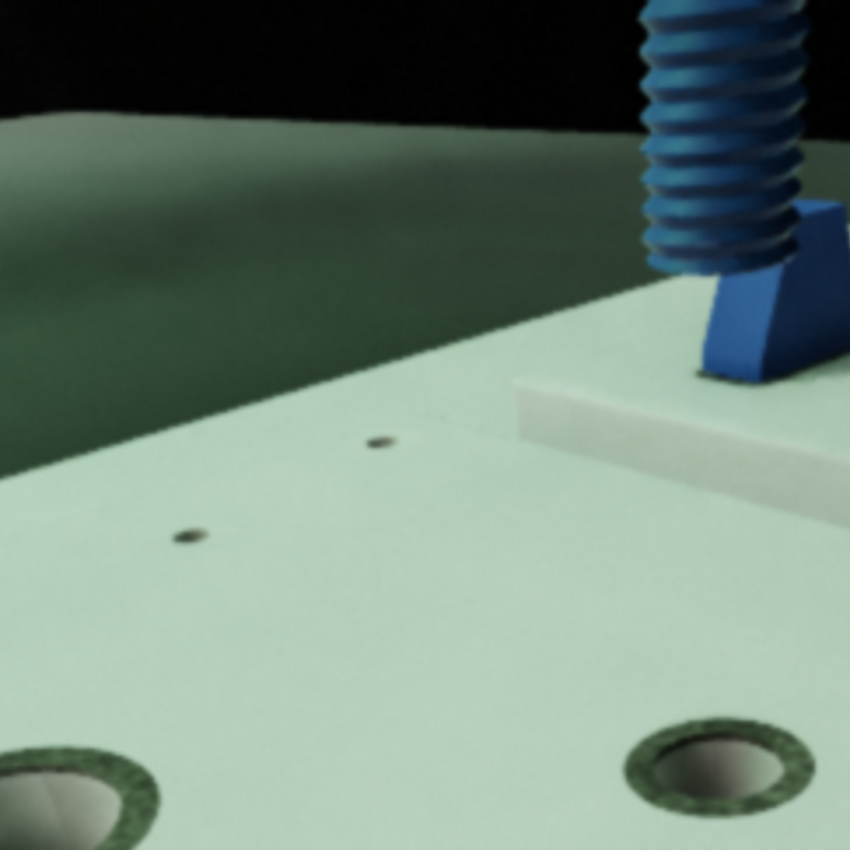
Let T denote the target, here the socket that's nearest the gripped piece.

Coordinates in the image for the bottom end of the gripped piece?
[720, 257]
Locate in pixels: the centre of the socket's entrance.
[718, 764]
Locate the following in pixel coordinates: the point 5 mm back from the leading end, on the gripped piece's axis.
[721, 142]
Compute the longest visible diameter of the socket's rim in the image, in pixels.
131
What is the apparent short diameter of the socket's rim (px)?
68
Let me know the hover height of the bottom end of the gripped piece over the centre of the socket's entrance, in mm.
29
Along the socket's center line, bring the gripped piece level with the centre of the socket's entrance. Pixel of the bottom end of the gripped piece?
[718, 746]
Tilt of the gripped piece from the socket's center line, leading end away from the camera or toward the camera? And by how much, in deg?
1.2° away
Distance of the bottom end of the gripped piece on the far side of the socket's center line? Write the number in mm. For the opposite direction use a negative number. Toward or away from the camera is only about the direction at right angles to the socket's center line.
2
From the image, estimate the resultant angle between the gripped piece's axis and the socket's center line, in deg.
1.2
